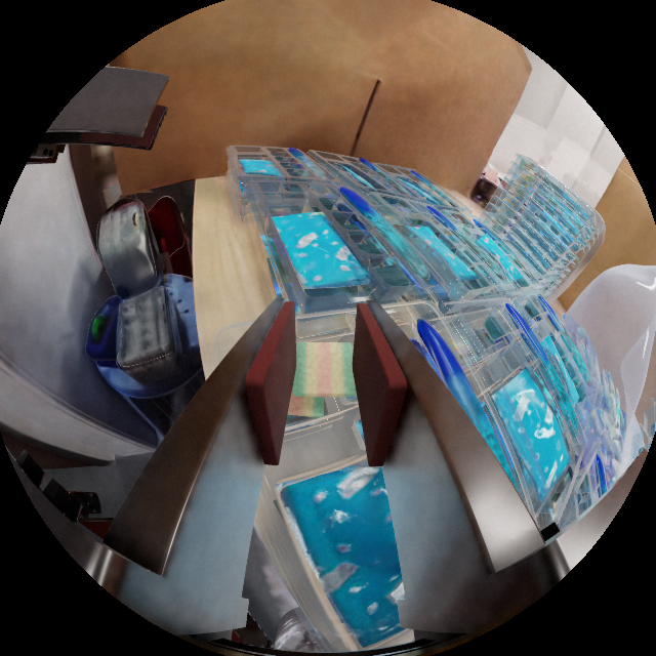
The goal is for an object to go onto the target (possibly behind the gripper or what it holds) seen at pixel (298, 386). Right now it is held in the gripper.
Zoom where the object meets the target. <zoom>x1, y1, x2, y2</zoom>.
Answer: <zoom>240, 310, 400, 470</zoom>
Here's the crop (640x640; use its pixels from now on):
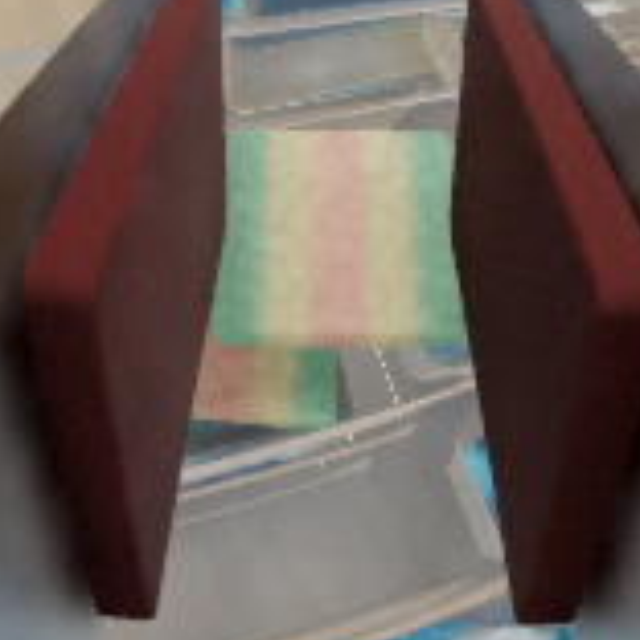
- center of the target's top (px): [232, 306]
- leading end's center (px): [337, 241]
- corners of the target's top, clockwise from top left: [137, 191], [343, 220], [338, 426], [108, 401]
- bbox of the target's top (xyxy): [108, 191, 343, 426]
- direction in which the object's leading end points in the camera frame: [-0.04, 0.69, 0.73]
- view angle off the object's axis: 33°
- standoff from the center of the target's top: 10.6 mm
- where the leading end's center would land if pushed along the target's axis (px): [313, 288]

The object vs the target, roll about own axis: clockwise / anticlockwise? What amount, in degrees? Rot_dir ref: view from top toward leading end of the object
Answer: 1° anticlockwise

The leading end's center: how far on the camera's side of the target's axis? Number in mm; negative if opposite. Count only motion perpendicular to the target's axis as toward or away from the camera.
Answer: -5.2
